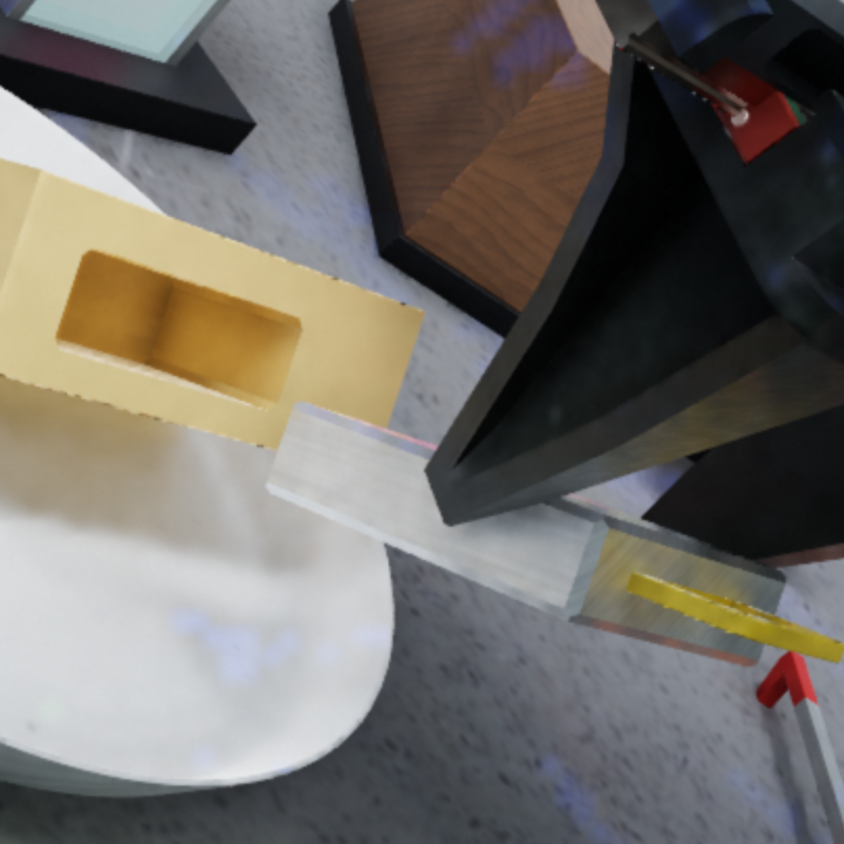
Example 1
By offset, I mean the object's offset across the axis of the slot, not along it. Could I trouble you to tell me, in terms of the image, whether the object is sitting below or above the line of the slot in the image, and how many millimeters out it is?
Below, 11 mm
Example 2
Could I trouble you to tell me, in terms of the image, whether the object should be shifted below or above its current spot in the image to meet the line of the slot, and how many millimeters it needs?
Above, 11 mm
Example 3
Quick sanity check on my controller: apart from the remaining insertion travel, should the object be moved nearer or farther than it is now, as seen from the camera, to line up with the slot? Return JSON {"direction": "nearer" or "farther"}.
{"direction": "nearer"}
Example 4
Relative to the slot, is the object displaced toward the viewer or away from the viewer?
Away from the viewer
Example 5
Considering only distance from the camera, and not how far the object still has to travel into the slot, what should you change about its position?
Move it closer to the camera
